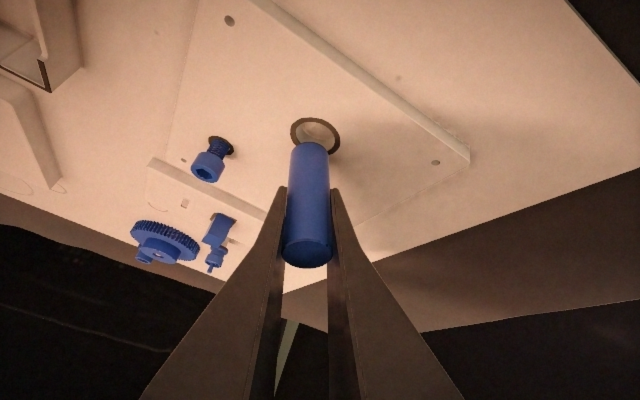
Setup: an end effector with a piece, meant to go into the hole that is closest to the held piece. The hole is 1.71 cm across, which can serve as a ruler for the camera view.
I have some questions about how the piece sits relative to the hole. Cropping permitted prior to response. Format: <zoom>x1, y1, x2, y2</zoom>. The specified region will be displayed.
<zoom>190, 110, 410, 330</zoom>
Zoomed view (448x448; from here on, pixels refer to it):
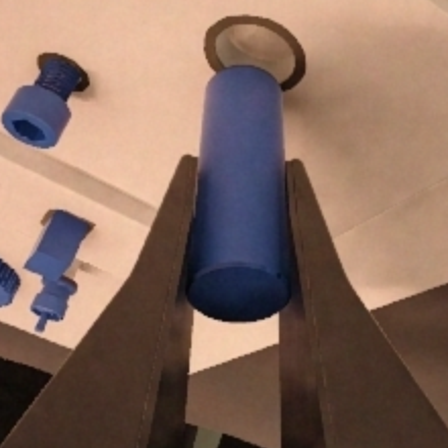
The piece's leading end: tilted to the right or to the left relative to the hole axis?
left
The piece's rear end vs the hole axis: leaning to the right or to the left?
right
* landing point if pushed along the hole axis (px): (250, 75)
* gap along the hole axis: 5.9 mm
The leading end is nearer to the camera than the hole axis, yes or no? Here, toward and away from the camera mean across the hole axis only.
no
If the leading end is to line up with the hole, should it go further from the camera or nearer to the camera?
nearer
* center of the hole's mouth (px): (254, 56)
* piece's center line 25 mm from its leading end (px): (241, 180)
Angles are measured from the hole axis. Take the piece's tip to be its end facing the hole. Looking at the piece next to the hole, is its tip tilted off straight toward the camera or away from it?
Its tip is tilted off away from the camera.
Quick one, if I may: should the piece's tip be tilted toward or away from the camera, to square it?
Toward
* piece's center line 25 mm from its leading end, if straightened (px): (210, 192)
